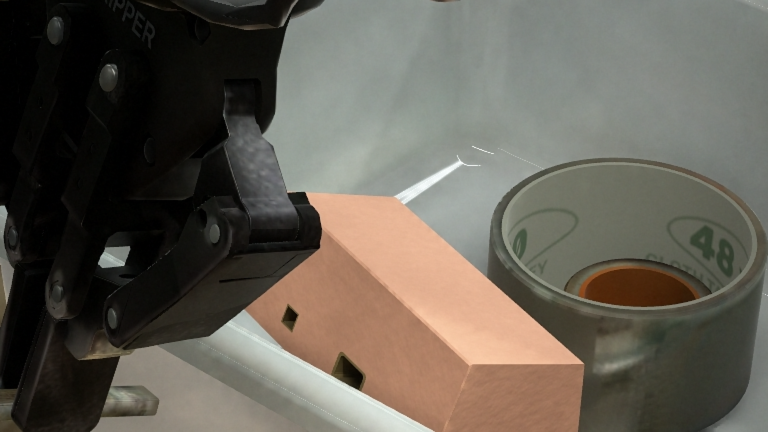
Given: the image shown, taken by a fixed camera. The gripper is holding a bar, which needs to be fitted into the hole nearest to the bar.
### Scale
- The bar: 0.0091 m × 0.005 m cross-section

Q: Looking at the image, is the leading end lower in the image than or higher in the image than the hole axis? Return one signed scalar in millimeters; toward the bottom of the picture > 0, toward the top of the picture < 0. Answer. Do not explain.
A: +6
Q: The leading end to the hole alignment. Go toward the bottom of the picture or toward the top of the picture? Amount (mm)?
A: Up, 6 mm
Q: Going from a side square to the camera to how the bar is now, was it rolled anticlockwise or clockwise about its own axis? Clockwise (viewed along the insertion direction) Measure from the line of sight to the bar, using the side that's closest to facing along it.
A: Clockwise
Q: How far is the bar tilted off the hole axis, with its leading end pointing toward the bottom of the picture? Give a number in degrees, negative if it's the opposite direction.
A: -1
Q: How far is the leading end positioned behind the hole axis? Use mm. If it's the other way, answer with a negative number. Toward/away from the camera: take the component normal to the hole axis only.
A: +7
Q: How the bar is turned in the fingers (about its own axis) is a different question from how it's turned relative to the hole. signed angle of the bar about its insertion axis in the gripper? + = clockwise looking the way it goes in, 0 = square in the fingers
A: -9°
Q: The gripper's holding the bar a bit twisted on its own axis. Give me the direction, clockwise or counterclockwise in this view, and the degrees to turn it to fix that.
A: Clockwise, 9°
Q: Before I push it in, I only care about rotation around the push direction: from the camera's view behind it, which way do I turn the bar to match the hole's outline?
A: Clockwise
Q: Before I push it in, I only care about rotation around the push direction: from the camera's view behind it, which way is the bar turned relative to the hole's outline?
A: Counterclockwise
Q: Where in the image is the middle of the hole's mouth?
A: [348, 376]
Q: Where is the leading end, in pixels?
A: [149, 400]
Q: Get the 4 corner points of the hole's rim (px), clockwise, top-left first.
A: [341, 353], [364, 376], [355, 398], [332, 376]
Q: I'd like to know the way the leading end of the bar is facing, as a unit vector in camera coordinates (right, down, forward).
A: [0.77, 0.02, 0.64]
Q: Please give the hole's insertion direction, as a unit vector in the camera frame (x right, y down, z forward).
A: [0.76, 0.04, 0.64]
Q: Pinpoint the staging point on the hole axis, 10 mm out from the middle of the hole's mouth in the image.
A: [319, 376]
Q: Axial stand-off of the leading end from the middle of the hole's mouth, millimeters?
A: 61 mm
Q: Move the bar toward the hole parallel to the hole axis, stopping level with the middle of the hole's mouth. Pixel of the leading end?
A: [332, 397]
